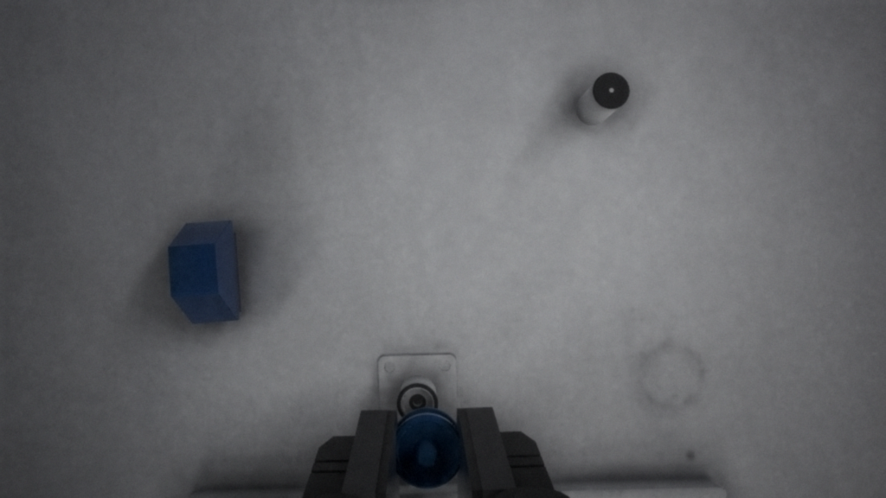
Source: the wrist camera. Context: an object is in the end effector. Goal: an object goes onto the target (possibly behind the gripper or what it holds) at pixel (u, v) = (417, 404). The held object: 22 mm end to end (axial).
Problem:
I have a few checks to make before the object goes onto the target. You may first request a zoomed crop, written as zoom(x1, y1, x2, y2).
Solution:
zoom(340, 318, 520, 498)
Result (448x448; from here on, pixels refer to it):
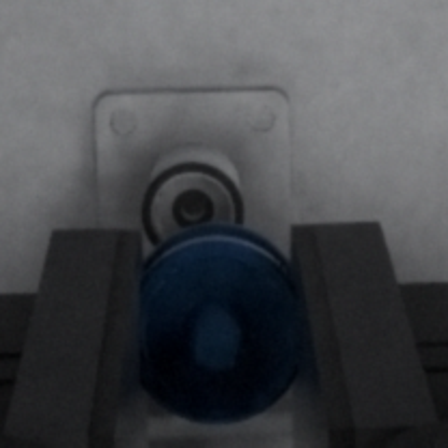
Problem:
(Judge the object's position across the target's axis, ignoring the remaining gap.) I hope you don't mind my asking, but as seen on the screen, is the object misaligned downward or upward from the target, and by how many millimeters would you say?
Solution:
Downward, 7.6 mm
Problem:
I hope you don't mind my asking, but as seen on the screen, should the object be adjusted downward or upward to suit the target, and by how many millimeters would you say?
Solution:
Upward, 7.6 mm
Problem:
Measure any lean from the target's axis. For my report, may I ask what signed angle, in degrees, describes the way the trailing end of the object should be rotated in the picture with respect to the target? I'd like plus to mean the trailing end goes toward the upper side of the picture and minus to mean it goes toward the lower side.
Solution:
-4.1°
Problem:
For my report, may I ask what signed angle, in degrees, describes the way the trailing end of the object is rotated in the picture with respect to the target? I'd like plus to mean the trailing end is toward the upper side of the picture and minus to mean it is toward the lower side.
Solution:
+4.1°
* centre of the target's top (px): [192, 214]
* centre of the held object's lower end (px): [214, 310]
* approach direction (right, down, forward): [-0.03, 0.06, 1.00]
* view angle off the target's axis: 7.6°
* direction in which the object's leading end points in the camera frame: [-0.02, 0.13, 0.99]
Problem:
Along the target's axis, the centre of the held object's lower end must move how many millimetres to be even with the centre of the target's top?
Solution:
Unclear from nearly end-on: roughly 0 to 12 mm. A look from the side would settle it.
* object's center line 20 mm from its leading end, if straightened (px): [216, 361]
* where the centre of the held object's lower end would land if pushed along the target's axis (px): [214, 308]
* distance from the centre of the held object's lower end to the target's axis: 7.8 mm
